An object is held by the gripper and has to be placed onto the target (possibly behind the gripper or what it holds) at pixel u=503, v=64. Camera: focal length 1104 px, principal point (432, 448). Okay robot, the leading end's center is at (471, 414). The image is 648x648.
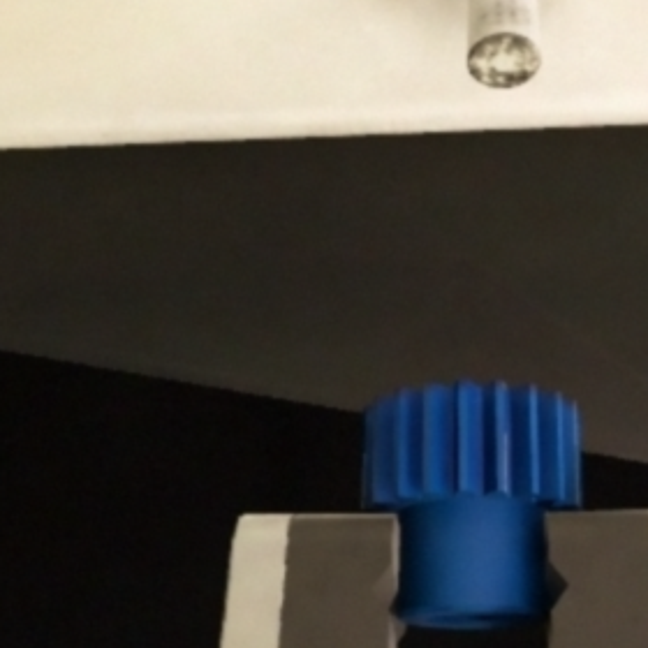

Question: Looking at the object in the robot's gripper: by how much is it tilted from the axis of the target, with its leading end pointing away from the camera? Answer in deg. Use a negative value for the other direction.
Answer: -9
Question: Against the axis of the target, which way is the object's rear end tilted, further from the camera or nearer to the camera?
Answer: further
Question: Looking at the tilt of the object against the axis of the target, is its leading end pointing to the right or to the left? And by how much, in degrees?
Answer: right, 1 deg
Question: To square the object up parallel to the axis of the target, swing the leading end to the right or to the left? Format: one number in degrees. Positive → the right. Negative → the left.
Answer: -1
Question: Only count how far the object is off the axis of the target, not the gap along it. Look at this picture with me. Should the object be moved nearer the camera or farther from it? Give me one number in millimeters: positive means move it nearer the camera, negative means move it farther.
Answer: +11.9 mm
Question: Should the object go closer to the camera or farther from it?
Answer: Closer
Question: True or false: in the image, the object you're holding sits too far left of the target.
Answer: True
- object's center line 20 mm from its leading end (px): (472, 612)
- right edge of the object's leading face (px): (579, 412)
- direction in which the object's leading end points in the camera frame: [0.00, -0.96, 0.27]
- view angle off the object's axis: 73 deg
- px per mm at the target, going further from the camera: 7.0
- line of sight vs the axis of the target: 46 deg
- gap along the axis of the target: 34.7 mm
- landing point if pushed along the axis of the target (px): (465, 142)
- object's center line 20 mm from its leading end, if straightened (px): (474, 605)
